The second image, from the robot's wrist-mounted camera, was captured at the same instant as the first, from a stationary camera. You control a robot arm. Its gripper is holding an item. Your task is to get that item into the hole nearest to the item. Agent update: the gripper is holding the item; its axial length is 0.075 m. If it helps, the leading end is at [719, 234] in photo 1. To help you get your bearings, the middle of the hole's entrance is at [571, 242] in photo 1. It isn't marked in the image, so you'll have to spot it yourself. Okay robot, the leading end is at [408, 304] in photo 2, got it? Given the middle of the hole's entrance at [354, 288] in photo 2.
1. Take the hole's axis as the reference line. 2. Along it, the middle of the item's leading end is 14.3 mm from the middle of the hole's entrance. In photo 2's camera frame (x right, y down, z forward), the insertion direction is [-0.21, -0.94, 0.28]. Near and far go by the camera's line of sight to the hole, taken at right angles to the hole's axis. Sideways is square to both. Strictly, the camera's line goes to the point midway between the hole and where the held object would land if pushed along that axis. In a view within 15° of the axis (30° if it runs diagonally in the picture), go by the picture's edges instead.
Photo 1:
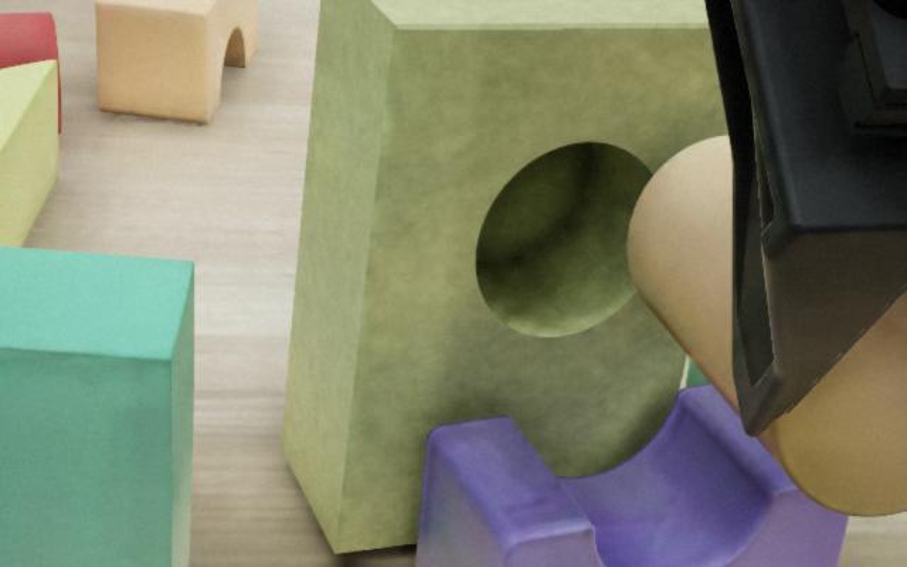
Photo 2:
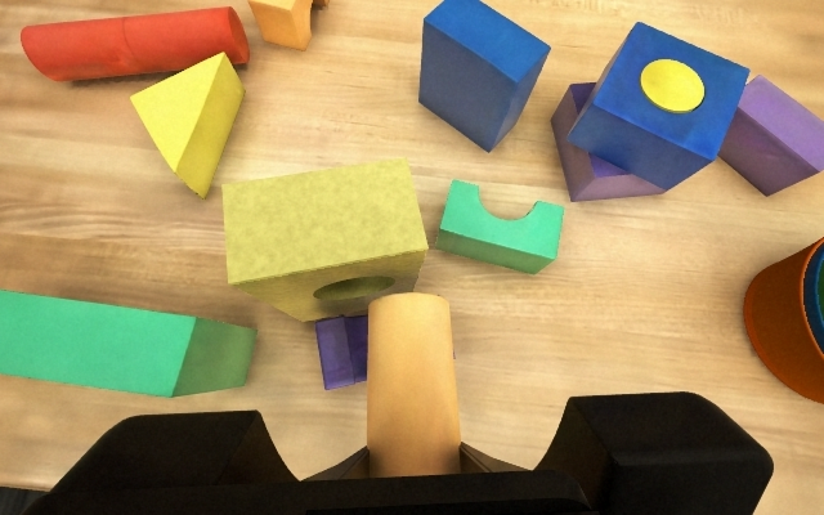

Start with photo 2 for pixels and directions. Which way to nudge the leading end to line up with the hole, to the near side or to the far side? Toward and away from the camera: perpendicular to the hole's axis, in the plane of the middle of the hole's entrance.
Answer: Far side

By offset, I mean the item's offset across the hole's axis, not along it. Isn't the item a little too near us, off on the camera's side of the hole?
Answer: Yes

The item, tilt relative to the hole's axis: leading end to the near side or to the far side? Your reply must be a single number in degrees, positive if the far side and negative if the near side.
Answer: 7.1

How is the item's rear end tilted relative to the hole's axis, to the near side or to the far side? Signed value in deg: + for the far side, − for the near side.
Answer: -7.1

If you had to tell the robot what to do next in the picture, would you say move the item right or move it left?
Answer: I'd say move it left.
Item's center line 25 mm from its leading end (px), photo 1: [767, 280]
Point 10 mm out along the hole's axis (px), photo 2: [358, 308]
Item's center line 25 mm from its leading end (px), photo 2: [409, 358]
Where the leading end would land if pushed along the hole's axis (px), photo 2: [402, 276]
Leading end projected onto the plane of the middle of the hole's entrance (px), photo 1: [684, 203]
